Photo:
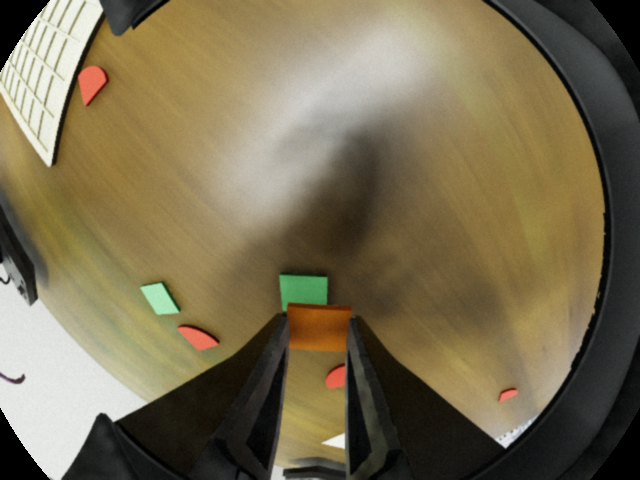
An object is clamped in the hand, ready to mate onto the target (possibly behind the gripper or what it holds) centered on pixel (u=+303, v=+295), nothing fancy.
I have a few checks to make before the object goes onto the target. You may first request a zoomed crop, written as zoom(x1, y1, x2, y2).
zoom(250, 190, 410, 350)
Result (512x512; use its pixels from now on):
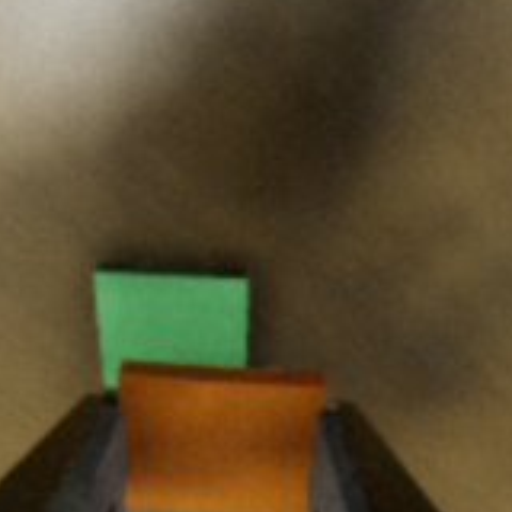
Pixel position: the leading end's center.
(219, 436)
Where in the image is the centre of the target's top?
(171, 337)
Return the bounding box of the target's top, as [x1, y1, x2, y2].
[92, 270, 248, 396]
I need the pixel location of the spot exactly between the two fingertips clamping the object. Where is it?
(219, 437)
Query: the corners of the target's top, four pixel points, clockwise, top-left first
(92, 270), (248, 278), (244, 396), (103, 388)
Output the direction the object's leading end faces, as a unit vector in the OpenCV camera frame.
[0.06, -0.44, 0.90]
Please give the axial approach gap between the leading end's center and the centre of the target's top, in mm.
30 mm
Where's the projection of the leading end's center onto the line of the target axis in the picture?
(145, 471)
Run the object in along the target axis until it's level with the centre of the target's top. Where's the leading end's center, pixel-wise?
(233, 302)
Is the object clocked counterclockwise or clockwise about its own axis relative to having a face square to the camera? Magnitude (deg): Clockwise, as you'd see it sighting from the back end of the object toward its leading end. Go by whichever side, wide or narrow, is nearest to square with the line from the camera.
Counterclockwise, 1.8°
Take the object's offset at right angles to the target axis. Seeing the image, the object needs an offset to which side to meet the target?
The left
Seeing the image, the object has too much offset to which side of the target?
The right
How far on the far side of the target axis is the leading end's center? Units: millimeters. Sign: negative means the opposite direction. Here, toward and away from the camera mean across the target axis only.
-9
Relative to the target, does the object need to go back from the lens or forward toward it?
Back from the lens, 9 mm.
